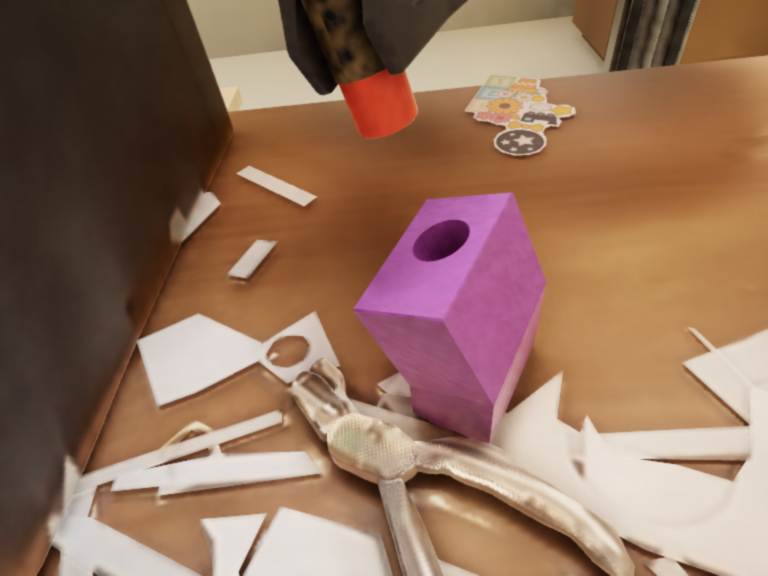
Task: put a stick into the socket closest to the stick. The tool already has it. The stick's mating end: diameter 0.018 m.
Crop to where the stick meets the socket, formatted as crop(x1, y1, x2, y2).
crop(200, 0, 550, 350)
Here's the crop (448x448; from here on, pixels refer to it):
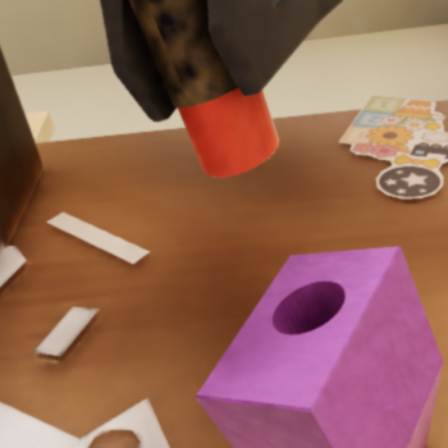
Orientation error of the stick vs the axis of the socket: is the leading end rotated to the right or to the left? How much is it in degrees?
7° left
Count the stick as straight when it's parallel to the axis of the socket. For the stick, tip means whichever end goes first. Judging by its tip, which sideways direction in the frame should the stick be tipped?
Right
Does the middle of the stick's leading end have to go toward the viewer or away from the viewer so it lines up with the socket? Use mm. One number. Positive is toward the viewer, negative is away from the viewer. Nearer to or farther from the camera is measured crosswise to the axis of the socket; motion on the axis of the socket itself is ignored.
+4.9
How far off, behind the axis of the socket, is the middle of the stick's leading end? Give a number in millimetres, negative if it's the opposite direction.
+4.9
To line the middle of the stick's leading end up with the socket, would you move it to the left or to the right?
Left
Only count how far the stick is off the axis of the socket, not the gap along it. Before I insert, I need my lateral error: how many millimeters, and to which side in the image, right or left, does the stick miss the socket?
2.1 mm, right
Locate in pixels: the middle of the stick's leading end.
(242, 158)
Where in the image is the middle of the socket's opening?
(307, 307)
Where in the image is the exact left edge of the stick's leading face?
(205, 175)
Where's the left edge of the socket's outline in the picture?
(273, 325)
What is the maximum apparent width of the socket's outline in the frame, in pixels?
80
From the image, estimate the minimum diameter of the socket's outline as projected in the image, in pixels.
44
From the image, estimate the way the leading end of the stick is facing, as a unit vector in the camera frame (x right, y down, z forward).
[0.35, 0.73, 0.59]
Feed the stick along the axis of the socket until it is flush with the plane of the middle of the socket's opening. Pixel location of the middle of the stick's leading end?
(310, 293)
